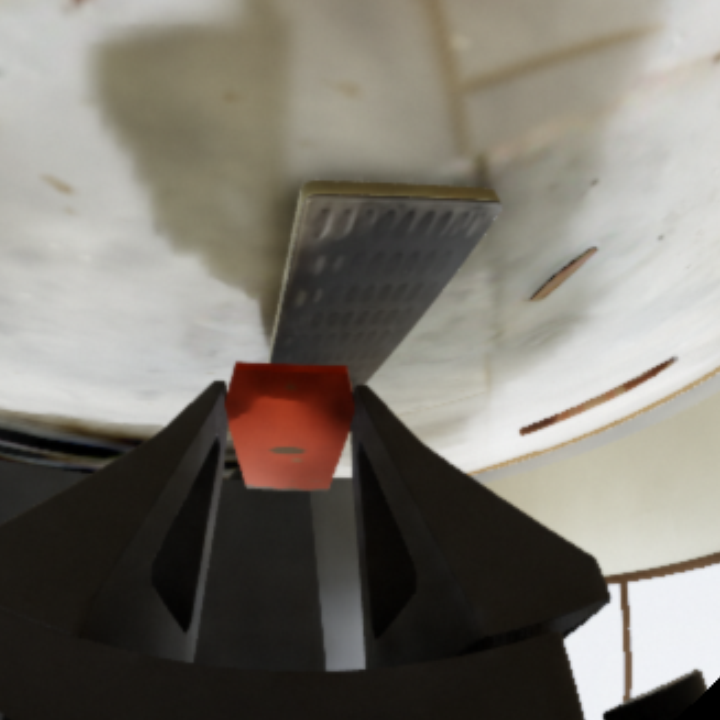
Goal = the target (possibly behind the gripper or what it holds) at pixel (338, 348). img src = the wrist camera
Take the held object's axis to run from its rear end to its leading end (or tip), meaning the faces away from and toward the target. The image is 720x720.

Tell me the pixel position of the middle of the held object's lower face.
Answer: (288, 447)
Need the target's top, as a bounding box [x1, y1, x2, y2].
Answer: [259, 194, 508, 407]
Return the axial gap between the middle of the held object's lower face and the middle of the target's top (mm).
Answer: 37.2 mm
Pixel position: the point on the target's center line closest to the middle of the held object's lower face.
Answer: (351, 445)
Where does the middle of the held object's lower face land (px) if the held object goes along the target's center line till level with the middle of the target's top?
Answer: (280, 342)
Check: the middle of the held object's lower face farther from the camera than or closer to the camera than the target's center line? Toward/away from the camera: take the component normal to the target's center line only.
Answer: Closer
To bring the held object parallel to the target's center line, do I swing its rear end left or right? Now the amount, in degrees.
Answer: Right, 6°
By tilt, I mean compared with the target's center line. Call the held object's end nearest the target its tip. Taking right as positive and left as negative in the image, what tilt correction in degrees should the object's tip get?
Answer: -6°
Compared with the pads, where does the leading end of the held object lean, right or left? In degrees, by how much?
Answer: Hard to tell from this view: probably between 47° left and 32° right. I'd look again from closer, or from another side.
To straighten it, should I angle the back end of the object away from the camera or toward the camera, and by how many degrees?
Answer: Away from the camera, 13 degrees
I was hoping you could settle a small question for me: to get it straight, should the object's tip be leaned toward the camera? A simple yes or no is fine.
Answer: Yes
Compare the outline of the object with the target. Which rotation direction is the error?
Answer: Counterclockwise
